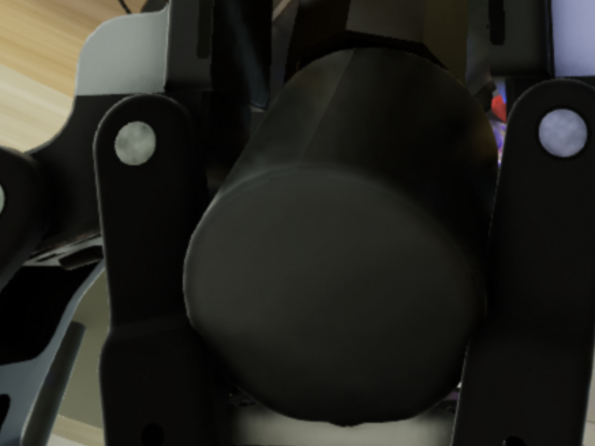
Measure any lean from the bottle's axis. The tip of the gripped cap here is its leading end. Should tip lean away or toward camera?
toward
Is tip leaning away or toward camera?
away
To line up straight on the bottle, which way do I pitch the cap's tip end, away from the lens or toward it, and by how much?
Toward the lens, 23°
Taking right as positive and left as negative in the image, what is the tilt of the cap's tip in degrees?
6°
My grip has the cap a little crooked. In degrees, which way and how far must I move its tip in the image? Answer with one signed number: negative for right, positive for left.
6°
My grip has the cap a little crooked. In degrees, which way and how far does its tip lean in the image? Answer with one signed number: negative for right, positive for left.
-6°
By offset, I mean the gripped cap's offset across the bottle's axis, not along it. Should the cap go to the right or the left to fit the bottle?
It should go to the left.
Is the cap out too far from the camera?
Yes
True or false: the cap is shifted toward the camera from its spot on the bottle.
False
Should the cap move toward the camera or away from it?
toward
